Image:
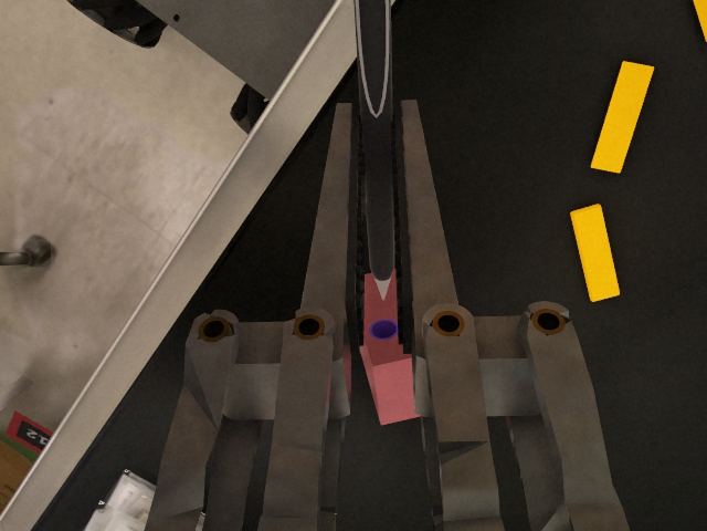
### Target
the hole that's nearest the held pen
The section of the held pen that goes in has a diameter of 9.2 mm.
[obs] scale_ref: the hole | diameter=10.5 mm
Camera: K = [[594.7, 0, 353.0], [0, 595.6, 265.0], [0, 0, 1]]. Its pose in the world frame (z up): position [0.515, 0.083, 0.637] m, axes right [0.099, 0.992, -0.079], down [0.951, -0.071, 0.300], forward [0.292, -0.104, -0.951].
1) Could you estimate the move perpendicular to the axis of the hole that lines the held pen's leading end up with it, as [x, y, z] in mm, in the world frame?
[-0.6, -1.4, -1.8]

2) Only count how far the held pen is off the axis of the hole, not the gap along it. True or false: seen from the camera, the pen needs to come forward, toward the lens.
False

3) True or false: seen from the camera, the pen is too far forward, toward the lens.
True

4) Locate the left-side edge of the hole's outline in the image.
[371, 330]

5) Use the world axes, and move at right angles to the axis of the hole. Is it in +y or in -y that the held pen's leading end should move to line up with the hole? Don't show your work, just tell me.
-y

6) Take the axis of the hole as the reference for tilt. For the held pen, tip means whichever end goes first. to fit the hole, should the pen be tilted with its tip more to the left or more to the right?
right

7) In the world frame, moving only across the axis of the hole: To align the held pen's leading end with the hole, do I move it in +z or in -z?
-z

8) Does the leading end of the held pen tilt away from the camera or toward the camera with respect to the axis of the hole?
Away

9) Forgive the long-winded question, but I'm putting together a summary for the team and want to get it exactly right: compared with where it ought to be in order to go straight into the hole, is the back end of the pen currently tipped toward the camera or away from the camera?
Toward

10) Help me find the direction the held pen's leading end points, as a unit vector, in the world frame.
[0.86, -0.06, -0.50]

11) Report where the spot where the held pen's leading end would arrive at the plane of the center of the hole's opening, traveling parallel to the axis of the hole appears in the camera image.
[387, 332]

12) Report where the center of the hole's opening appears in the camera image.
[384, 329]

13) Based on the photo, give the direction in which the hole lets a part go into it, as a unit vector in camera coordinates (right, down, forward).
[0.12, 0.80, 0.59]

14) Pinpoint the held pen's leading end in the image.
[383, 299]

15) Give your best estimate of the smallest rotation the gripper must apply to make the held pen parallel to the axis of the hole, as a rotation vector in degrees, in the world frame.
[1, -11, 3]

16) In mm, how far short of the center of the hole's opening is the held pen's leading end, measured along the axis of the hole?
17.4 mm

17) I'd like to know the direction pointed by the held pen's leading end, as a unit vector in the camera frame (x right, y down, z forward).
[0.06, 0.68, 0.73]

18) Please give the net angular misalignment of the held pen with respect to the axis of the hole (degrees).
12
